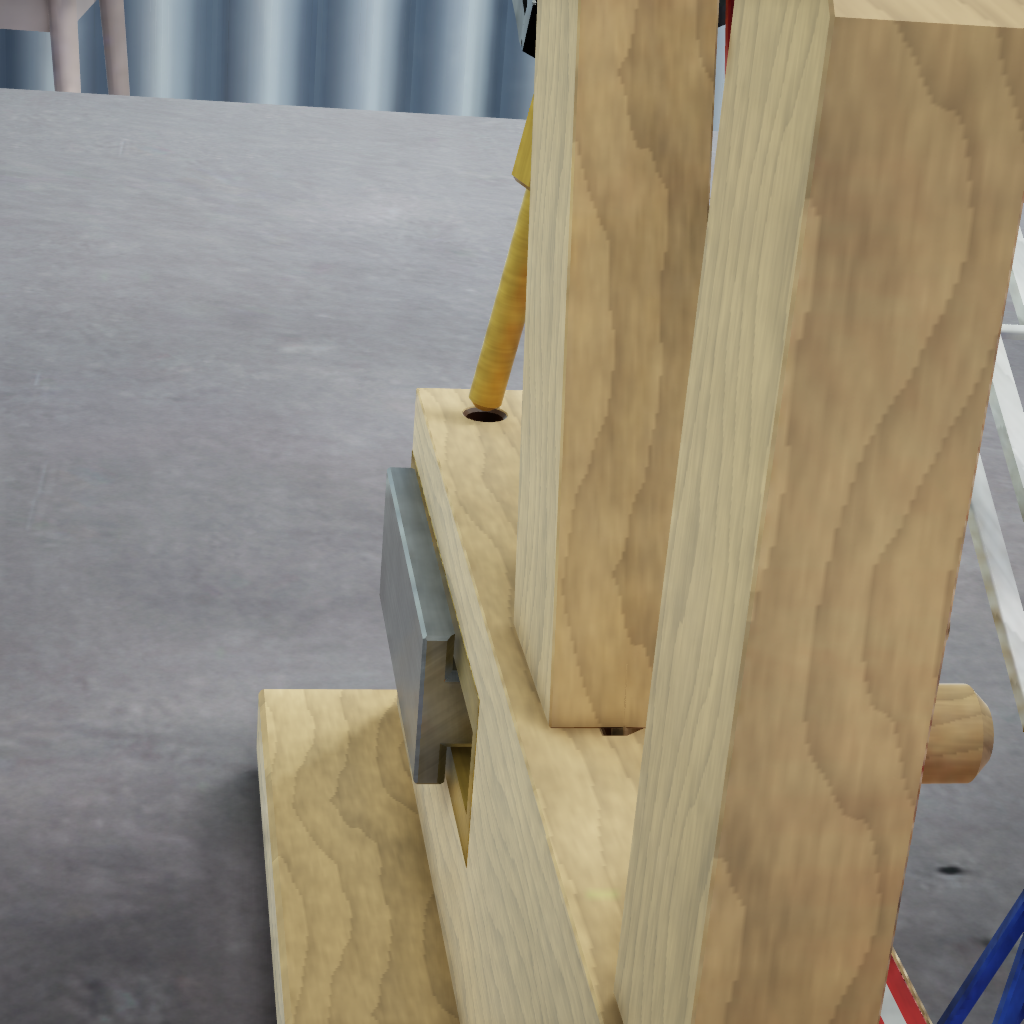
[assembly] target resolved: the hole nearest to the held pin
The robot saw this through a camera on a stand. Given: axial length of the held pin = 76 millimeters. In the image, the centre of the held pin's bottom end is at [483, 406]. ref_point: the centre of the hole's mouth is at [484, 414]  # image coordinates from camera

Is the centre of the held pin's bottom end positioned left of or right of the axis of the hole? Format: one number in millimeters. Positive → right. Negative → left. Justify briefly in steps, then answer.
Lower end at [483, 406], hole at [484, 414]
Gap along the axis ≈ 2.4 mm
Pushed straight in, it lands at [482, 419]
Its miss has a component of 2.4 px left
Scale that way ≈ 5.69 px/mm
Offset = 2.4 / 5.69 = 0.4 mm
Final answer: -0.4
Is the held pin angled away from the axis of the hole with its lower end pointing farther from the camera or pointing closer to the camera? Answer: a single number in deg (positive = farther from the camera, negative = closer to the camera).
5
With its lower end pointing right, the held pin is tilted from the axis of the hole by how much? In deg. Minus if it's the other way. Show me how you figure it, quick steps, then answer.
Lower end at [483, 406]
20 mm back along its center line: [511, 304]
If it were straight, that would be at [491, 297]
The difference has a component of 21.0 px right
At about 5.85 px/mm, that's 21.0 / 5.85 = 3.6 mm
Its rear end leans asin(3.6 / 20) = 10° that way, so its lower end points left
Final answer: -10
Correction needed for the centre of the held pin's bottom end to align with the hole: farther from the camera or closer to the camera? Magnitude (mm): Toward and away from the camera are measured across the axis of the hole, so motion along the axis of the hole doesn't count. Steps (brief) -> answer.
Lower end at [483, 406], hole at [484, 414]
Gap along the axis ≈ 2.4 mm
Pushed straight in, it lands at [482, 419]
Its miss has a component of 5.8 px closer to the camera
Scale that way ≈ 1.98 px/mm
Offset = 5.8 / 1.98 = 2.9 mm
Final answer: 2.9 mm farther
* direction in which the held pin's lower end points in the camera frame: [-0.25, 0.85, 0.45]
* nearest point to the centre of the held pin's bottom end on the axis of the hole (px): [485, 401]
